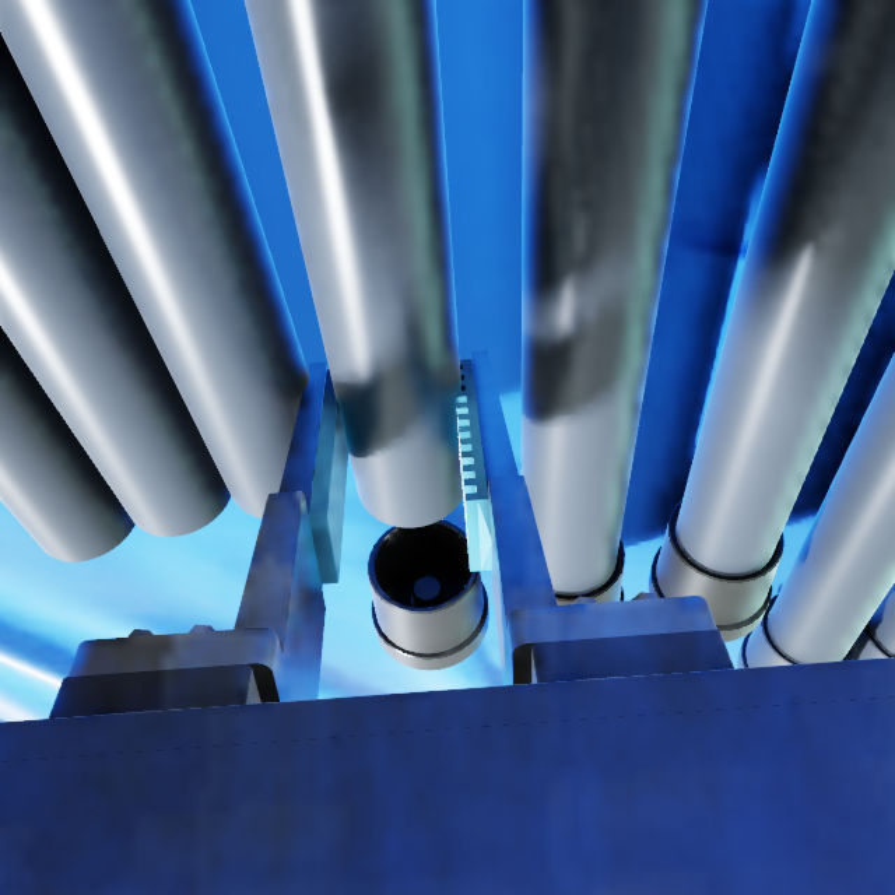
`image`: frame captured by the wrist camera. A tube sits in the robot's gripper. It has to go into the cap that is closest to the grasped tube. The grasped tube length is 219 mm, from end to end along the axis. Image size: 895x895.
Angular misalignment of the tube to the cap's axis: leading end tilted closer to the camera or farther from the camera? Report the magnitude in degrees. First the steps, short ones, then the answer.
If it were straight, the tube would be seen about 36° from end-on
It's seen about 36° from end-on
Its rear end leans 36 - 36 = 0°
Answer: 0 deg
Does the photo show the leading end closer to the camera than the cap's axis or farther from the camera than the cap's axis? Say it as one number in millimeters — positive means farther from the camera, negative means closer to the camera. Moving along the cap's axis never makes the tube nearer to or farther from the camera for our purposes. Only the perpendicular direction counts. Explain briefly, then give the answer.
Leading end at (412, 482), cap at (423, 562)
Gap along the axis ≈ 38.4 mm
Pushed straight in, it lands at (425, 568)
Its miss has a component of 5.8 px closer to the camera
Scale that way ≈ 3.34 px/mm
Offset = 5.8 / 3.34 = 1.7 mm
Answer: -1.7
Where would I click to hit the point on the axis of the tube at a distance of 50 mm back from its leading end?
(389, 326)
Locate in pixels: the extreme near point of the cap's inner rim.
(429, 606)
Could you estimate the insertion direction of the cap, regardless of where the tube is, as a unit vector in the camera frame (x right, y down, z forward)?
[0.06, 0.61, 0.79]
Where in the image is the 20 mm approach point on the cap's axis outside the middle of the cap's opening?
(416, 520)
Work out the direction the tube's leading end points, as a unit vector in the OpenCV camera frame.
[0.06, 0.61, 0.79]
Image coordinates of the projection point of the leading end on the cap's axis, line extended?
(409, 476)
